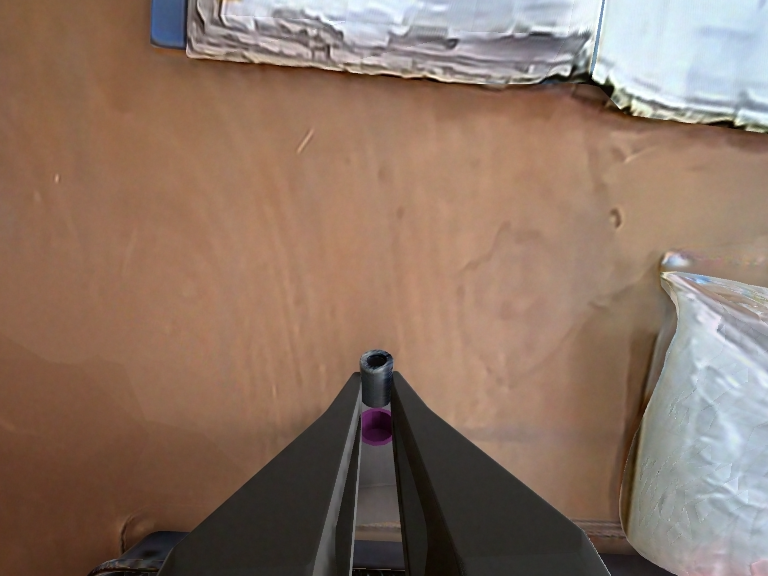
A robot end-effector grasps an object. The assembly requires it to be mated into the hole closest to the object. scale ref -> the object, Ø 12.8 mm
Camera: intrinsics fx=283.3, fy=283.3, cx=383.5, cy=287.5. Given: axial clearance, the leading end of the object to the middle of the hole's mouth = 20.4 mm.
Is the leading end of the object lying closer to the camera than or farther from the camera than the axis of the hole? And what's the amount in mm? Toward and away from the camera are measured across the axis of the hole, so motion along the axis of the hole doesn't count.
closer, 4 mm
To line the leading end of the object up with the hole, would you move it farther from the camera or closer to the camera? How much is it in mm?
farther, 4 mm
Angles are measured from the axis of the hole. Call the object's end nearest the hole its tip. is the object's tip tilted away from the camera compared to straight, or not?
yes
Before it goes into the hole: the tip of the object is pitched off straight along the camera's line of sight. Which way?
Away from the lens
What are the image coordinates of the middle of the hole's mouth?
(377, 425)
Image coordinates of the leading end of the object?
(376, 396)
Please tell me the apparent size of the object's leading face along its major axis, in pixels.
32 px
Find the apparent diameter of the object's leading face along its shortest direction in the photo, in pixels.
25 px
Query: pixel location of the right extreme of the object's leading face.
(392, 396)
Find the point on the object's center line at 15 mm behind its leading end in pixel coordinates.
(376, 366)
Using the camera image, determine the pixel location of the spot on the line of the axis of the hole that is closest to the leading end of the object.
(377, 389)
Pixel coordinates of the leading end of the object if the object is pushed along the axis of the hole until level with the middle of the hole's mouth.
(376, 432)
